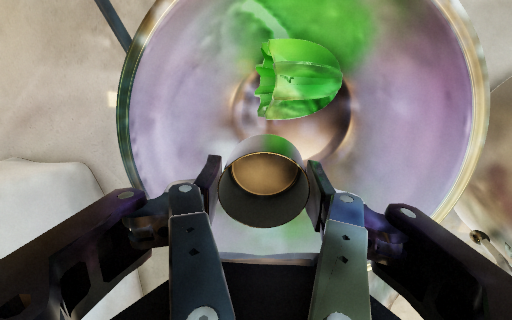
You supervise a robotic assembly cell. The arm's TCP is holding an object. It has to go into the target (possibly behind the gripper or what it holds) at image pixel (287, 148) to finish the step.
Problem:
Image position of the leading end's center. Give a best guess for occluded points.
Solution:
(264, 167)
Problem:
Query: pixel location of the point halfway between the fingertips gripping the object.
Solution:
(263, 173)
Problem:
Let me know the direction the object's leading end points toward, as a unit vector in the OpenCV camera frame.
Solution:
[0.02, -0.43, 0.90]
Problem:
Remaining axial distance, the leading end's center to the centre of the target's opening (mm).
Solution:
5.4 mm
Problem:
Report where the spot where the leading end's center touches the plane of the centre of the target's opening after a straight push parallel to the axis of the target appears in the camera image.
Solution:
(265, 163)
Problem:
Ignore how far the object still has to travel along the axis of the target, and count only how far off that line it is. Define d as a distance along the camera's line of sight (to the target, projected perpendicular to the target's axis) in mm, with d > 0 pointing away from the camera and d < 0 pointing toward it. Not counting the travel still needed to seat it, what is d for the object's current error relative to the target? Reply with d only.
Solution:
10.3
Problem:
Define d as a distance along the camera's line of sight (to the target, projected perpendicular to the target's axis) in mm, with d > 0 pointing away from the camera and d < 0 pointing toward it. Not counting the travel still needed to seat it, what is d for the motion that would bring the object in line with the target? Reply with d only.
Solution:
-10.3
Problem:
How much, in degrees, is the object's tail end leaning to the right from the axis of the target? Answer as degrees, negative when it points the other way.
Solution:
5
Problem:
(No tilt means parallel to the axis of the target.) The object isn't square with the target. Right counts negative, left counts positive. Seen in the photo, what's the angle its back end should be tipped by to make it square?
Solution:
5°
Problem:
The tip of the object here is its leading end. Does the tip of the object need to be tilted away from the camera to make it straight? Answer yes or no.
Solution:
yes
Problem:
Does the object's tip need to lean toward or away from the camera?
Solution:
It needs to lean away from the camera.
